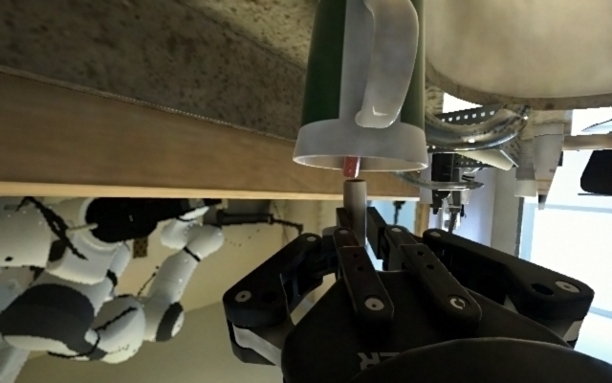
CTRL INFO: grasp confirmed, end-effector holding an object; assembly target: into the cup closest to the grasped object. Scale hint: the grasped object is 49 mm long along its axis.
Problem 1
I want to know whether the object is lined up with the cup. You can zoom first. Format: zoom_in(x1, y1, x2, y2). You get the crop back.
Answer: zoom_in(260, 70, 510, 320)
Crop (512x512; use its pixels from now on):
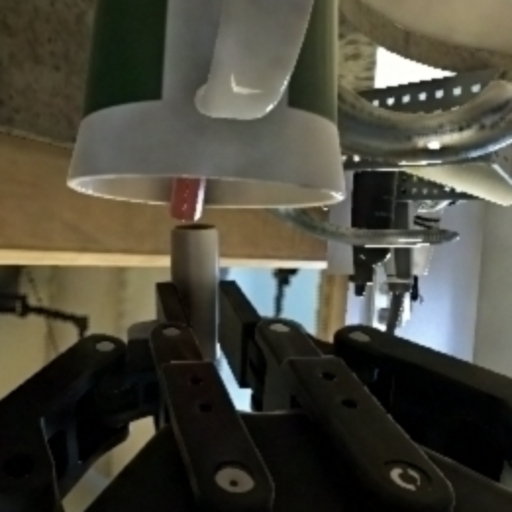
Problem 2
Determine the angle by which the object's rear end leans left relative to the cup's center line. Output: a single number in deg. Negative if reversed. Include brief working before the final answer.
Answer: Leading end at x=194, y=226
30 mm back along its center line: x=195, y=308
If it were straight, that would be at x=188, y=311
The difference has a component of 6.6 px right
At about 2.85 px/mm, that's 6.6 / 2.85 = 2.3 mm
Its rear end leans asin(2.3 / 30) = 4° that way, so its leading end points left
Answer: -4
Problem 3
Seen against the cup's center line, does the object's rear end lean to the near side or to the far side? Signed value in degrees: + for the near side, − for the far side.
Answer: -10
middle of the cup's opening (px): x=197, y=194
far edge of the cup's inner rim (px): x=196, y=205
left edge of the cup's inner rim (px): x=77, y=189
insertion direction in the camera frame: [0.07, -1.00, -0.02]
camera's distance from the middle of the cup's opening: 17.0 cm
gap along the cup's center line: 11.4 mm
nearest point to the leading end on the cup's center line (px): x=194, y=226
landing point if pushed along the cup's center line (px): x=196, y=194
